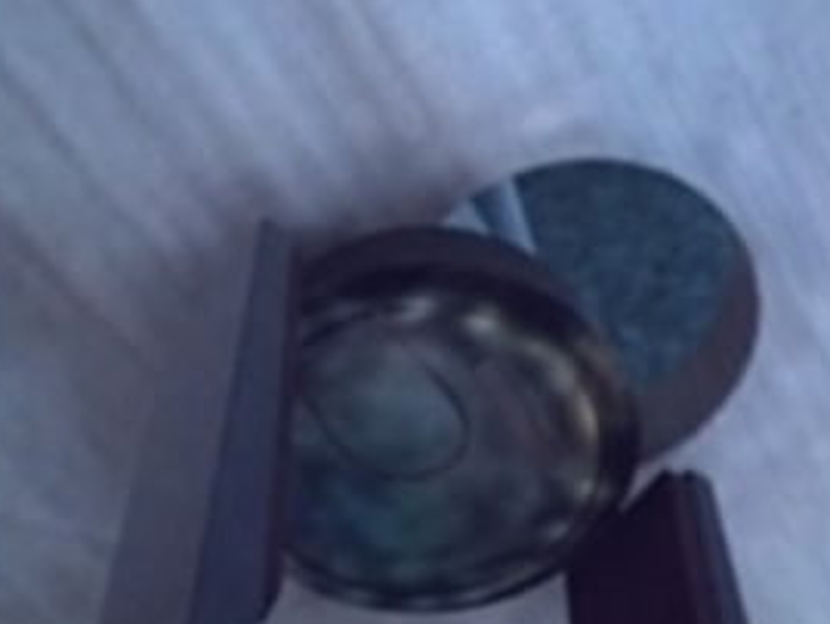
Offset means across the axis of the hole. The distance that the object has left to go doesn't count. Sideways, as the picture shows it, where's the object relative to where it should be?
Too far left

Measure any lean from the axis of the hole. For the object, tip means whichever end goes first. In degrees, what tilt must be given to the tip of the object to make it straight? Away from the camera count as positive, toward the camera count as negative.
+3.4°

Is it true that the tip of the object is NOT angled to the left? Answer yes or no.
yes

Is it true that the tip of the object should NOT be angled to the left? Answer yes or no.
no
